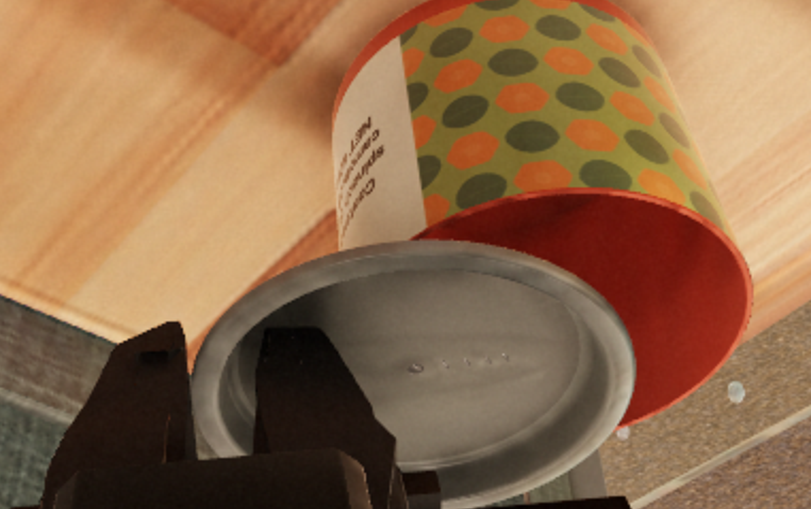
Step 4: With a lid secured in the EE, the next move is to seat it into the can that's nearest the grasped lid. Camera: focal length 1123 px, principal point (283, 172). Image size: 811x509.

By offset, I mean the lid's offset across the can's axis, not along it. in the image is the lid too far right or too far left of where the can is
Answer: too far left
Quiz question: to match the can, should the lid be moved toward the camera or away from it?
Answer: Away from it
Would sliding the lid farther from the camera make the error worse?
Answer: No
